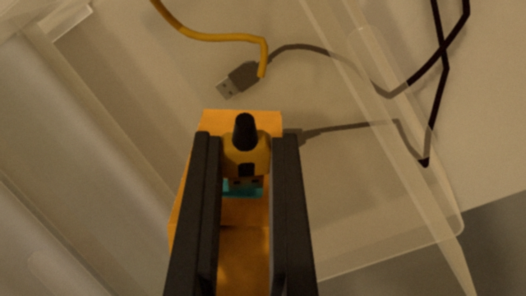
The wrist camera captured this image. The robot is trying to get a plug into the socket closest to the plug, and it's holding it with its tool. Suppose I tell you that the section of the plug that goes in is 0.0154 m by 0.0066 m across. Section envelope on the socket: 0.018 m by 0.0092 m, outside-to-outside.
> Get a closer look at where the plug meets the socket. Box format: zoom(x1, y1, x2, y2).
zoom(150, 70, 340, 260)
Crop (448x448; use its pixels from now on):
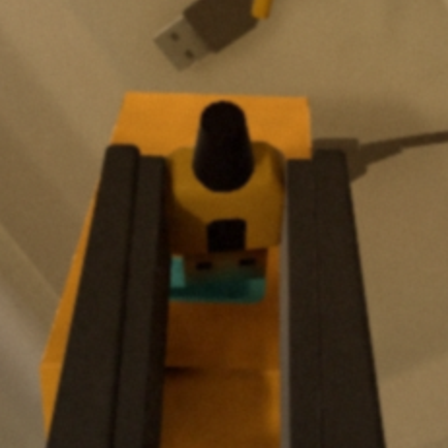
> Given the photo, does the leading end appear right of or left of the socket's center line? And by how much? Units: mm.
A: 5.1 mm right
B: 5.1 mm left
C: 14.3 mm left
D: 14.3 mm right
A
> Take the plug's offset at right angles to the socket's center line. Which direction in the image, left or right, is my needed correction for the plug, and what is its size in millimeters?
Left, 5.1 mm
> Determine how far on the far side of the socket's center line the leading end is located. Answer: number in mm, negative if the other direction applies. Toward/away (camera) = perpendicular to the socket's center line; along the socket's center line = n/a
-1.9
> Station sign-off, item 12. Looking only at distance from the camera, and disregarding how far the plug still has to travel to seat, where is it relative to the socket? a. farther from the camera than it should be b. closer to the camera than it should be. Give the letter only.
b
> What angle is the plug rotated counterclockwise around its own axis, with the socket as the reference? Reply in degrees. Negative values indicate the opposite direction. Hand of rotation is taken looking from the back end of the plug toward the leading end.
8
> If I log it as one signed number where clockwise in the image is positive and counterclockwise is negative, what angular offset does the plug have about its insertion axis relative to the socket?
-8°
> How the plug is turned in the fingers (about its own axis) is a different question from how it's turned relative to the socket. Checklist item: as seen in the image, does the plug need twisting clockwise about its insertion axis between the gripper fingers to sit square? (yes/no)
Yes
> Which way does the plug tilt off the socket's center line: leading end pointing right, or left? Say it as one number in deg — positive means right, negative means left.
1
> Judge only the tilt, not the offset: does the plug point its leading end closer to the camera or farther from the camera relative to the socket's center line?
farther
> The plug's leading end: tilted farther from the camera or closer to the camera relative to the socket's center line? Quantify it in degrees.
farther, 30 degrees
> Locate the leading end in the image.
x=224, y=268
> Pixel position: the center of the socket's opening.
x=189, y=279
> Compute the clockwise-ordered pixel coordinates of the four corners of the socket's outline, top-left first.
x=133, y=259, x=251, y=263, x=249, y=299, x=125, y=295
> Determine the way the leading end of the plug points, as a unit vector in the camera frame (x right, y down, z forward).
[-0.03, 0.50, 0.86]
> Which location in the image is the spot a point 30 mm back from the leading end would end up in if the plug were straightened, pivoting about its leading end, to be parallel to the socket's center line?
x=226, y=79
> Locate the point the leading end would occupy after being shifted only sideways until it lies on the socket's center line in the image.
x=189, y=261
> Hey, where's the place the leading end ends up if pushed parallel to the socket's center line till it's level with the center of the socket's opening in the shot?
x=224, y=286
